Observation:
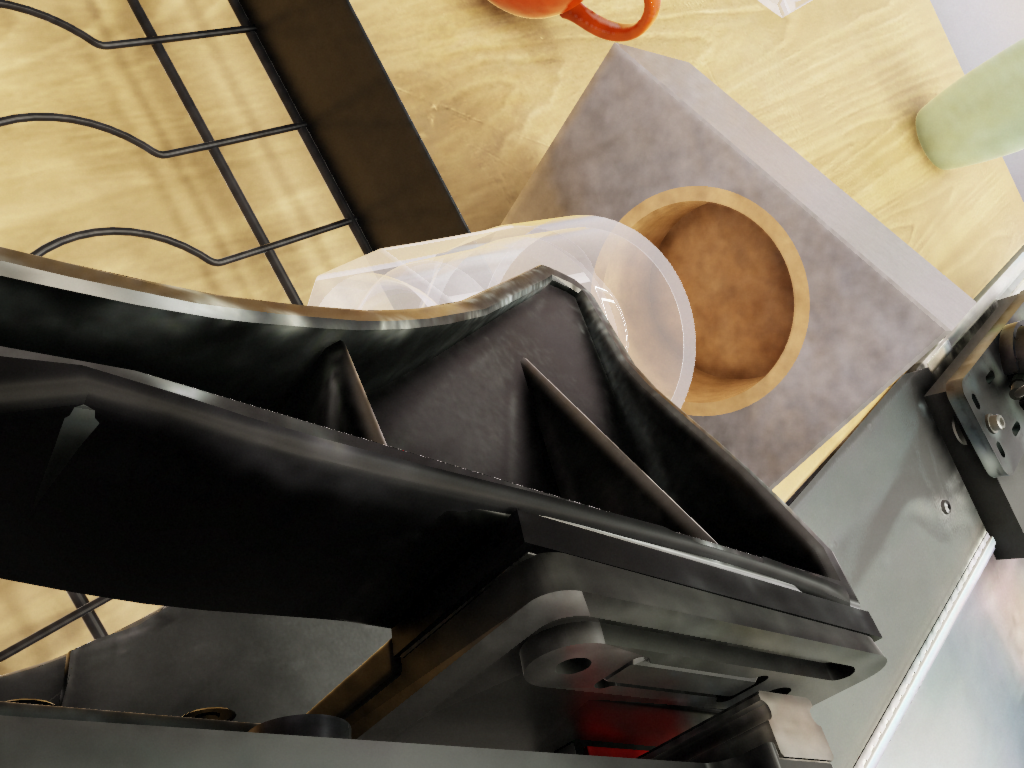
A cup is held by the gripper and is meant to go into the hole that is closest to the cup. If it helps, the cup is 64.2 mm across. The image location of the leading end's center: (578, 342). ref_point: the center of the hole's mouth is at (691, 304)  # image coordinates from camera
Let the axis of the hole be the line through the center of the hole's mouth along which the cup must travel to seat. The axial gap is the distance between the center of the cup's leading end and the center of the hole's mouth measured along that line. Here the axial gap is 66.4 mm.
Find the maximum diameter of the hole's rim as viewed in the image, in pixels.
202 px
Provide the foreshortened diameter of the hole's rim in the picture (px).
190 px
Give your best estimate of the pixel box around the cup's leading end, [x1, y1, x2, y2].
[481, 215, 695, 463]
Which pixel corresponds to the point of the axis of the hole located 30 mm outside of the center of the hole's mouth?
(650, 318)
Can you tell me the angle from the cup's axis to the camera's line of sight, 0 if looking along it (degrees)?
31.5°
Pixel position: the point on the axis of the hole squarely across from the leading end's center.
(587, 339)
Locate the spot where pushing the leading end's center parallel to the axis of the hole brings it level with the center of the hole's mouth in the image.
(683, 307)
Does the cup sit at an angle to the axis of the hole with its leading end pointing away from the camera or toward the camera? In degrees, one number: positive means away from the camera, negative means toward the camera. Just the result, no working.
1.3
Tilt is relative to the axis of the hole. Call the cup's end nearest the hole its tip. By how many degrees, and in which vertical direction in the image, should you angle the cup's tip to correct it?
4.4° up
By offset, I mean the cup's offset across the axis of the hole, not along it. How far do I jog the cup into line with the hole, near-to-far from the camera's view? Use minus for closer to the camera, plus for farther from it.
-3 mm
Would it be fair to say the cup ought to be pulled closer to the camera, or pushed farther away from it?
pulled
